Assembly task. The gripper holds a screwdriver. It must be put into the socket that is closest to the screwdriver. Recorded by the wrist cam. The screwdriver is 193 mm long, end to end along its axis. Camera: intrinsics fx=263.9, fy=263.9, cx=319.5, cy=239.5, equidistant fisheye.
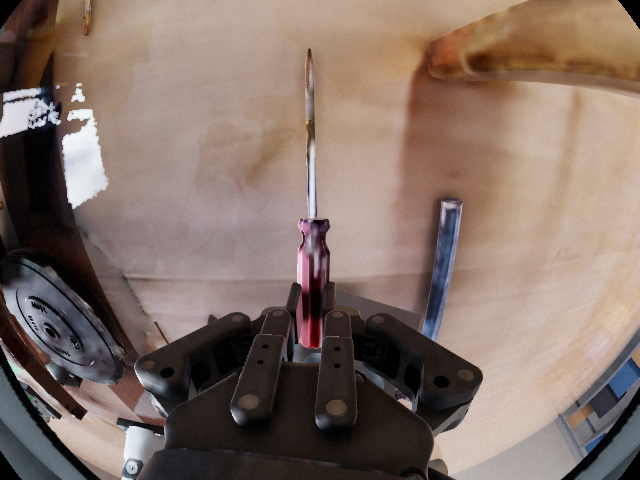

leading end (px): (313, 343)
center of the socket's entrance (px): (318, 365)
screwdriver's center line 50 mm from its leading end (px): (312, 273)
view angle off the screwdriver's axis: 57.4 degrees
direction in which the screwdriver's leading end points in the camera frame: [-0.01, 0.98, 0.18]
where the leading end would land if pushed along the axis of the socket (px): (313, 355)
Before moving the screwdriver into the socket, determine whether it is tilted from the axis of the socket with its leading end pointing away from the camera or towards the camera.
towards
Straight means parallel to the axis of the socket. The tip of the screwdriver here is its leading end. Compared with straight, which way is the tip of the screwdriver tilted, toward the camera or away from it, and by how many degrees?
Toward the camera, 18.9°
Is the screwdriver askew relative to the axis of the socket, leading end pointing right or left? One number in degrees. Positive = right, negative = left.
-2.6
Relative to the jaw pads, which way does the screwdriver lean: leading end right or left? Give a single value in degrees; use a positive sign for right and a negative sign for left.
-0.9
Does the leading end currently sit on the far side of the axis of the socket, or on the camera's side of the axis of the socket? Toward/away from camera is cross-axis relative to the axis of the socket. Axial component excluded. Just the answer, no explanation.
far side
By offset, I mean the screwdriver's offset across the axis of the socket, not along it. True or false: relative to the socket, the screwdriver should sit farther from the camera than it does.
False
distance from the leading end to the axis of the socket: 9 mm
